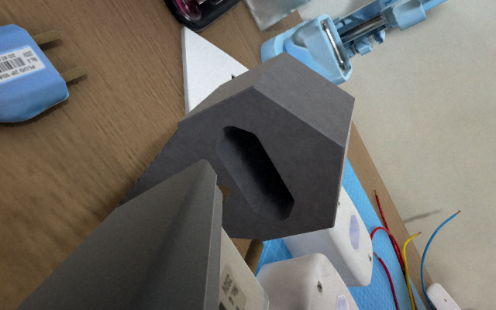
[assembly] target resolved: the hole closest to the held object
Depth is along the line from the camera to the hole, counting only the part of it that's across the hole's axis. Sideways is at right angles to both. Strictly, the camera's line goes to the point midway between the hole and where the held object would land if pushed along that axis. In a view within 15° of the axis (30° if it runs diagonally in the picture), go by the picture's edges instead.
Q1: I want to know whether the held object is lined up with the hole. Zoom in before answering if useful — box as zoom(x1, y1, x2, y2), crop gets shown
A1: zoom(140, 60, 390, 310)
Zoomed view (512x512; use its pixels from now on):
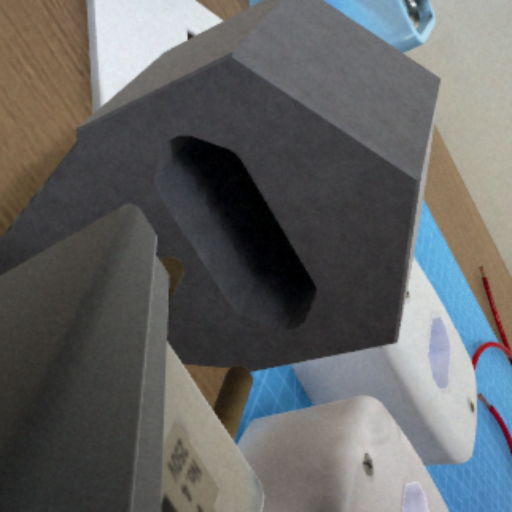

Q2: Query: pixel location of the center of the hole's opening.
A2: (235, 238)

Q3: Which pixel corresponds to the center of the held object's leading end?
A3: (208, 319)

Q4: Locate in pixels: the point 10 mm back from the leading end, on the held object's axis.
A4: (187, 364)

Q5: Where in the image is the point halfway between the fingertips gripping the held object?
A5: (175, 462)

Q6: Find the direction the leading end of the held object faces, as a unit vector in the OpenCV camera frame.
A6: [0.25, -0.42, 0.87]

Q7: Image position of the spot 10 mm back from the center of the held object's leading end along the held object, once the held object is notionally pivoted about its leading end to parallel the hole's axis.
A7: (181, 369)

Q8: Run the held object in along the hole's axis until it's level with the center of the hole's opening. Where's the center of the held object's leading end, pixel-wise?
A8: (247, 244)

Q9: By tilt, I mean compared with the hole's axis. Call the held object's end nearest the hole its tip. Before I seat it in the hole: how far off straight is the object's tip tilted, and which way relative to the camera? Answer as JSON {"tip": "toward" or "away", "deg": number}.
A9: {"tip": "away", "deg": 7.8}

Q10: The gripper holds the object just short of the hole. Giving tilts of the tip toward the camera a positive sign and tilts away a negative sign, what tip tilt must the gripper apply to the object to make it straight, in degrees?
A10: +7.8°

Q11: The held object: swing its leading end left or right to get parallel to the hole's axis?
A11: Right

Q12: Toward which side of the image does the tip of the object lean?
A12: Left
